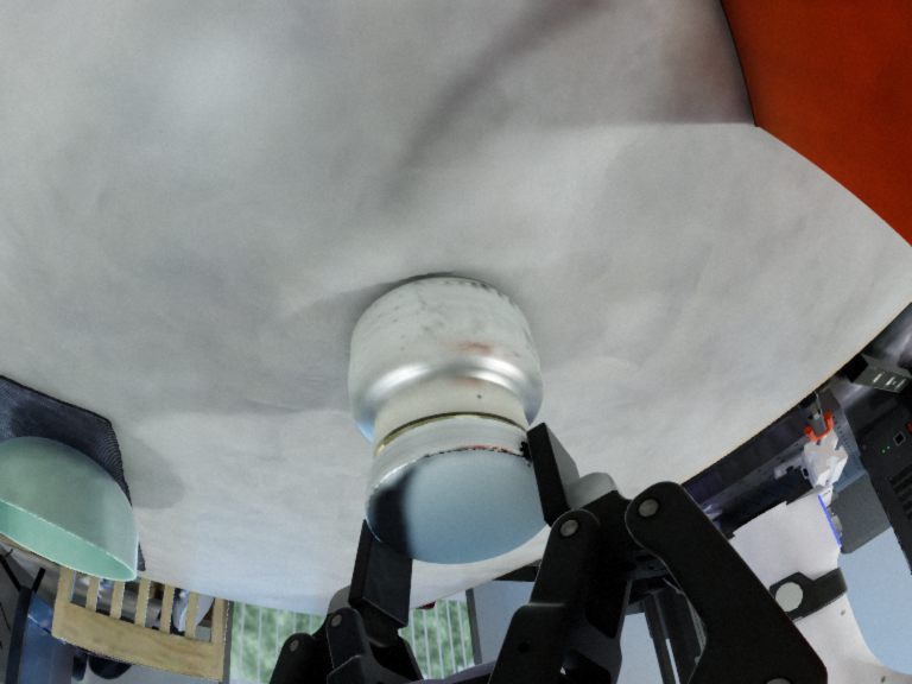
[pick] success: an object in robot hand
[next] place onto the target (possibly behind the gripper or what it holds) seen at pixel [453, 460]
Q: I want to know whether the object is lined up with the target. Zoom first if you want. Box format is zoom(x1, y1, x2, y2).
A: zoom(340, 320, 610, 590)
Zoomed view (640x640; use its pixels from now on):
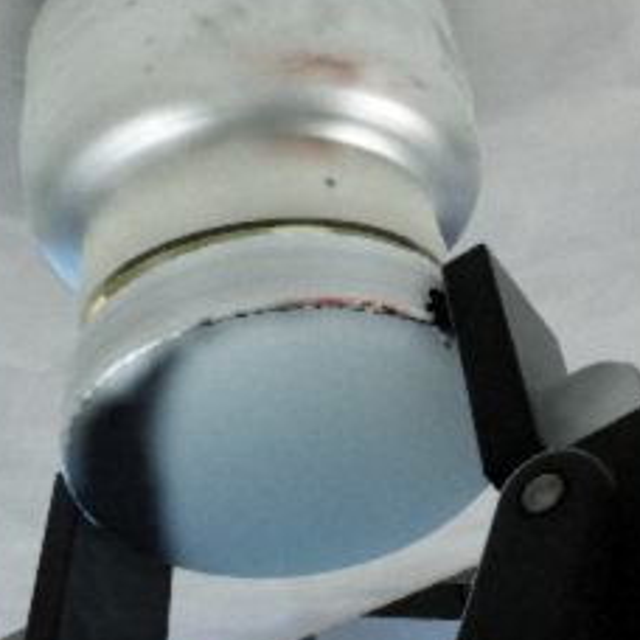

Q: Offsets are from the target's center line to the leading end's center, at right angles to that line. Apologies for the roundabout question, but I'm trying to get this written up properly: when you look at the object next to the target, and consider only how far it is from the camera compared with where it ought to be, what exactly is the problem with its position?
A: It's too close to the camera

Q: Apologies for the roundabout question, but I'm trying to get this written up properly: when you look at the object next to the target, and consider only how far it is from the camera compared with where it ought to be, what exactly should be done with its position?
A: Move it farther from the camera

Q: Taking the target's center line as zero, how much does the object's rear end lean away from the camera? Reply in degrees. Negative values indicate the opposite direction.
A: -15
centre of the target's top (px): (270, 333)
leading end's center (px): (282, 395)
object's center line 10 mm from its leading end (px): (289, 448)
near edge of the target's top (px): (256, 223)
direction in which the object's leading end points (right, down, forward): [-0.09, -0.50, 0.86]
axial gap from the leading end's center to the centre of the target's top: 1.3 cm
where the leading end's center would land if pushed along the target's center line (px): (273, 322)
